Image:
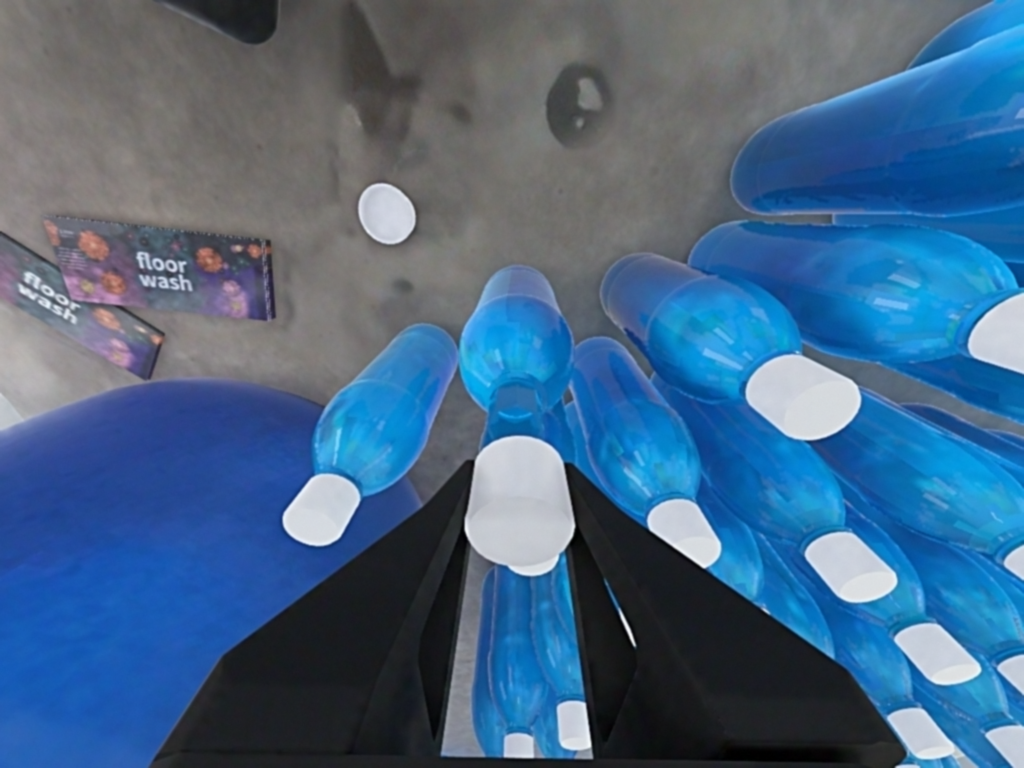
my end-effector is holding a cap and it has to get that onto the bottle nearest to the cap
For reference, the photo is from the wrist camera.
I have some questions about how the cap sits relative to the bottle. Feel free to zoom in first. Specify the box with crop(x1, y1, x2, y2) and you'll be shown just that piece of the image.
crop(370, 320, 630, 580)
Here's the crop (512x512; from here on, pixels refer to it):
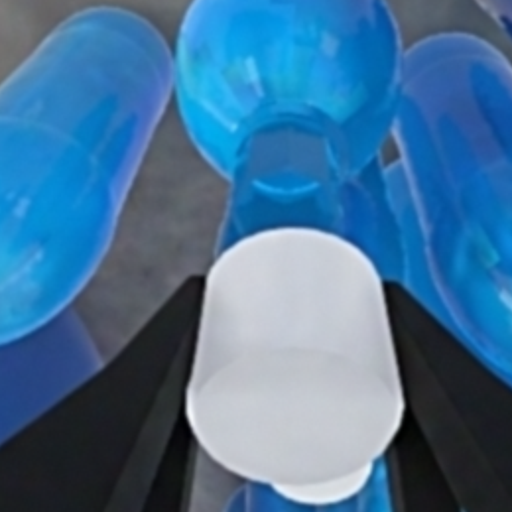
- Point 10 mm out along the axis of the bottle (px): [284, 241]
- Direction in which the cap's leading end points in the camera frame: [0.01, -0.46, 0.89]
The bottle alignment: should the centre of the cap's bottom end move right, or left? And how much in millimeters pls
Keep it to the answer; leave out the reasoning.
Left, 1.7 mm
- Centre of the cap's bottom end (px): [293, 300]
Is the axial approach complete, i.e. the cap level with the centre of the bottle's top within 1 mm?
No
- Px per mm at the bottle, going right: 4.5
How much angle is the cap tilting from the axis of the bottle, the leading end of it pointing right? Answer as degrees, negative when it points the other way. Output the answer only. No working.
-1
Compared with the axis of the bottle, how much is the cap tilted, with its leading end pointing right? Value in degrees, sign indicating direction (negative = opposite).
-1
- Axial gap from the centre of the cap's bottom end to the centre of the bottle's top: 34.1 mm
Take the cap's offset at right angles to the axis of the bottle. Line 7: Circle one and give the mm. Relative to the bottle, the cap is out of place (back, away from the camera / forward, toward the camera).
Forward, toward the camera, 5.7 mm
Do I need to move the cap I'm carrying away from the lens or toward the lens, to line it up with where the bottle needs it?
I need to move it away from the lens.
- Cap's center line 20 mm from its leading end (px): [294, 397]
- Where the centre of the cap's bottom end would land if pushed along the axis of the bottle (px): [293, 192]
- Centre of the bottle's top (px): [285, 214]
